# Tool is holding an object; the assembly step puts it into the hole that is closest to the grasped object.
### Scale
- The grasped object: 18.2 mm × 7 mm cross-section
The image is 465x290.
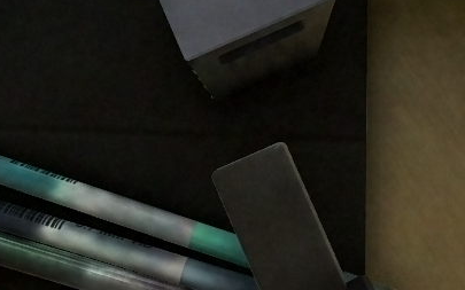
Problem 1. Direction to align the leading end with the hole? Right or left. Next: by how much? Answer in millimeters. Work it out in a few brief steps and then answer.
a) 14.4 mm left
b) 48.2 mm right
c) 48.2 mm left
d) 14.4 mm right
Leading end at (247, 156), hole at (262, 42)
Gap along the axis ≈ 24.2 mm
Pushed straight in, it lands at (205, 61)
Its miss has a component of 59.8 px left
Scale that way ≈ 4.15 px/mm
Offset = 59.8 / 4.15 = 14.4 mm
Answer: d
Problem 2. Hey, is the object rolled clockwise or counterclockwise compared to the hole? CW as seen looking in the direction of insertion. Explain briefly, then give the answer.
Across its leading end, its midline runs from (212, 171) to (282, 140)
Matched to the hole, that would run from (210, 172) to (283, 140)
So it's rolled about 13° counterclockwise
Answer: Counterclockwise
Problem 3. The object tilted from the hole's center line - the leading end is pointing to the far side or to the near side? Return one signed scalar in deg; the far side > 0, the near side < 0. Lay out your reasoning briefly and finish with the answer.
If it were straight, the object would be seen about 87° from end-on
It's seen about 92° from end-on
Its rear end leans 92 - 87 = 5° to the far side, so its leading end points to the near side
Answer: -5
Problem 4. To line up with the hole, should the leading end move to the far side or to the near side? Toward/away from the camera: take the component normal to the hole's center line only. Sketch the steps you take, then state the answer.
Leading end at (247, 156), hole at (262, 42)
Gap along the axis ≈ 24.2 mm
Pushed straight in, it lands at (205, 61)
Its miss has a component of 5.4 px to the near side
Scale that way ≈ 0.85 px/mm
Offset = 5.4 / 0.85 = 6.4 mm
Answer: Far side
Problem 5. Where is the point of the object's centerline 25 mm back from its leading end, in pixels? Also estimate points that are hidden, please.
(291, 258)
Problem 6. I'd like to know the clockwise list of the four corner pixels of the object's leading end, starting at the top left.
(208, 173), (215, 169), (285, 139), (280, 142)
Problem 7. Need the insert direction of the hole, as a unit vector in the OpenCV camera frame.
[-0.41, -0.90, 0.18]
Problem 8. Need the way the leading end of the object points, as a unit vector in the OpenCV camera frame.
[-0.40, -0.91, 0.09]
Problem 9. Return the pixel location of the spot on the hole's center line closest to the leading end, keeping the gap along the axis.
(303, 132)
